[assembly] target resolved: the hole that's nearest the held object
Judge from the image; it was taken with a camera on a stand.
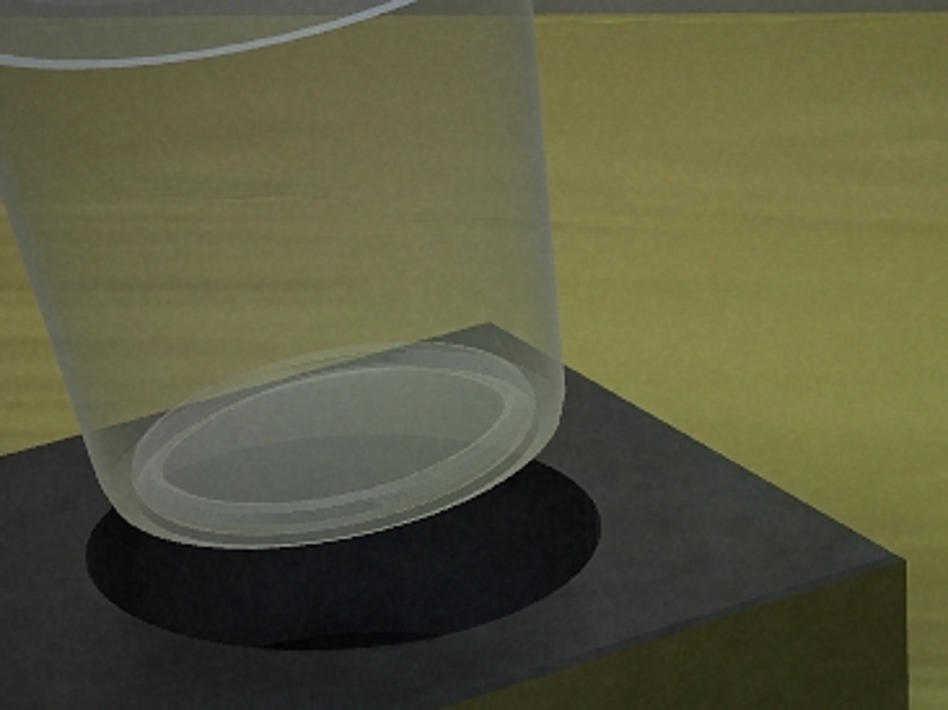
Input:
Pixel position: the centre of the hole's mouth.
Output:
(343,537)
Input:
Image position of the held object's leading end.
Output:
(337,453)
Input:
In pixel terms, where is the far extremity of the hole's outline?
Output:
(336,435)
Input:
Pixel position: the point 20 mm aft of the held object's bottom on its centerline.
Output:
(295,257)
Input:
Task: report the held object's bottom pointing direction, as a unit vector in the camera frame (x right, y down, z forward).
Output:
[0.16, 0.90, 0.41]
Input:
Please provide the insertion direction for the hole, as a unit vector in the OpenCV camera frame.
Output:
[0.03, 0.91, 0.41]
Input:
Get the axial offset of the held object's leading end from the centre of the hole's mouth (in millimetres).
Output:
9
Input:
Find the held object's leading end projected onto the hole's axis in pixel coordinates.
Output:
(338,451)
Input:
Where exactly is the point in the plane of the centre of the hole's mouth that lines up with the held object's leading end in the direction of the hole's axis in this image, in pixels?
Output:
(342,538)
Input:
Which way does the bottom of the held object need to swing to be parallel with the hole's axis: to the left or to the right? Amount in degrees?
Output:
7.4° left
